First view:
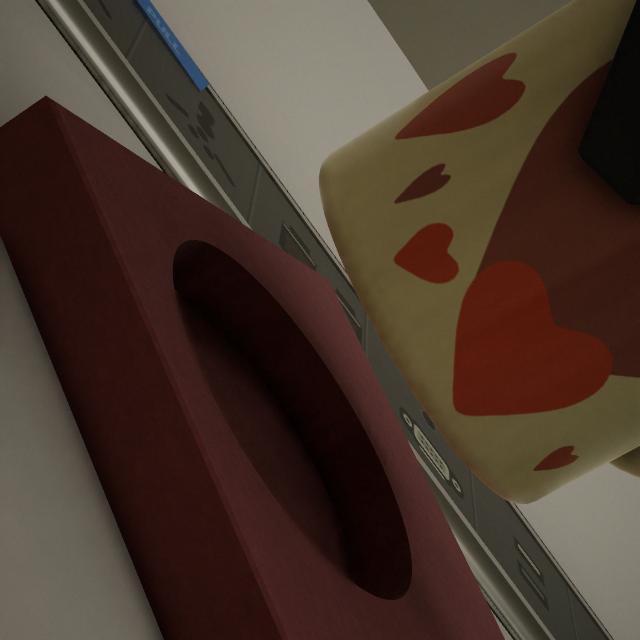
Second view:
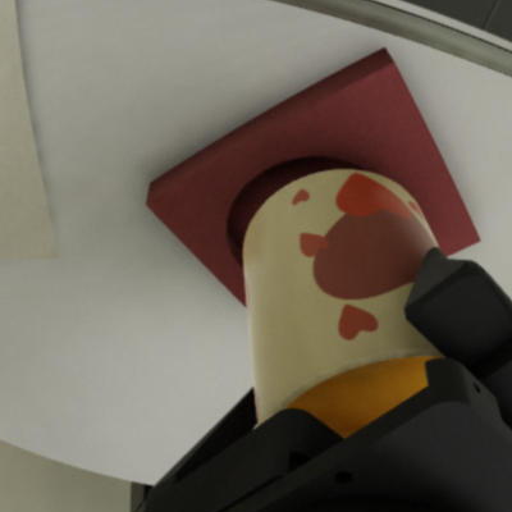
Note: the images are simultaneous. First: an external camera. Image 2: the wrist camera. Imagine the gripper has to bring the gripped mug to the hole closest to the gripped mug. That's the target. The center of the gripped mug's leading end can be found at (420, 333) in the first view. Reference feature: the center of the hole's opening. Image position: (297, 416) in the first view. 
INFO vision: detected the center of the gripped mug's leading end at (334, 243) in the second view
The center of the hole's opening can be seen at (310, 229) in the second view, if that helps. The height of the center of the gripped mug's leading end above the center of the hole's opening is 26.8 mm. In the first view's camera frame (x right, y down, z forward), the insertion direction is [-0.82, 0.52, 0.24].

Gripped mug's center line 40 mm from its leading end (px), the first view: (594, 232)
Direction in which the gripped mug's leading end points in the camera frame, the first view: [-0.84, 0.49, 0.23]
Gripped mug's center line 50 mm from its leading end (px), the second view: (357, 327)
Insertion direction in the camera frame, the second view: [-0.16, -0.74, 0.66]
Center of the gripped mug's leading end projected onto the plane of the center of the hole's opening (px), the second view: (326, 208)
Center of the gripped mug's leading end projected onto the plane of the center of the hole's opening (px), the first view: (310, 401)
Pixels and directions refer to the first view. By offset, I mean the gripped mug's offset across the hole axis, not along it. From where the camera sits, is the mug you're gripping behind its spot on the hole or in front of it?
Behind
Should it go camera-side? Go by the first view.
Yes.
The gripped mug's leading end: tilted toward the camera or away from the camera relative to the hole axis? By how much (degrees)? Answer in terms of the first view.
Toward, 1 degree
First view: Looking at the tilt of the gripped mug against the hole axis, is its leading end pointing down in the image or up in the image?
Up
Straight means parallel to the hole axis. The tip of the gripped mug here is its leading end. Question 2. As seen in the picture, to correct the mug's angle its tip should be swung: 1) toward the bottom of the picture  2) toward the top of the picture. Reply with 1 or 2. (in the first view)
1
